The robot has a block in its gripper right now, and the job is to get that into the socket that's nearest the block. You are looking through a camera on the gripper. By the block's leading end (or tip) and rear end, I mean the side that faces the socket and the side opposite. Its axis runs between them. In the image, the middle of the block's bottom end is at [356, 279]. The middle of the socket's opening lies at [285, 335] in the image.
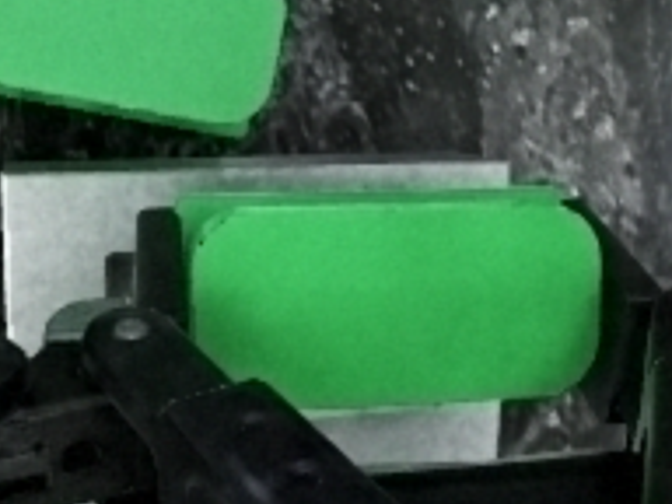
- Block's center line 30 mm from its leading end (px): [392, 300]
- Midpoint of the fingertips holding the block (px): [360, 242]
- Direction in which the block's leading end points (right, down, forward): [0.02, 0.00, 1.00]
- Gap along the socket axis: 7.3 mm
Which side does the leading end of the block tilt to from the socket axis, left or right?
Right
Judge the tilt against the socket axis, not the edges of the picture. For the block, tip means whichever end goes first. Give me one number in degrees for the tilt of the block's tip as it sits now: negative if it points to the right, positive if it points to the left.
-8°
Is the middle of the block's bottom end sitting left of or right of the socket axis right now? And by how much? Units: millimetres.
Right, 10.7 mm
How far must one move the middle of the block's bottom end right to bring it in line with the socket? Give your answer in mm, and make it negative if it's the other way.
-10.7
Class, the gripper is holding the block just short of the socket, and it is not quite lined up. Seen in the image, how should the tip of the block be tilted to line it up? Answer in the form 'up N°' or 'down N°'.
up 5°
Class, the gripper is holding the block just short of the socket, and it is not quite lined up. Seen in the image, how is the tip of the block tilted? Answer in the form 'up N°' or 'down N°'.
down 5°
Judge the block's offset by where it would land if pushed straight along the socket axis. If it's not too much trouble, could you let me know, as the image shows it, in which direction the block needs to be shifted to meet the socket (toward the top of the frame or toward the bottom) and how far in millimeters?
Toward the bottom of the frame, 11.2 mm
